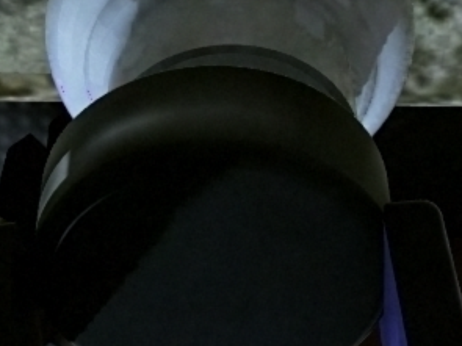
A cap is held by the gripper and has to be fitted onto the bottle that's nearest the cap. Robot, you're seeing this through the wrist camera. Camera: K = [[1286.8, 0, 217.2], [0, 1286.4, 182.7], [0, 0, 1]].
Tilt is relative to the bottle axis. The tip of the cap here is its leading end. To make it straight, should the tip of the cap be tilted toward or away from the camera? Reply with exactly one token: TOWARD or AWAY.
AWAY
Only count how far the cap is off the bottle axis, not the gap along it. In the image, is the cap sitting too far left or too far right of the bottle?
Left
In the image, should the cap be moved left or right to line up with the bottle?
Right
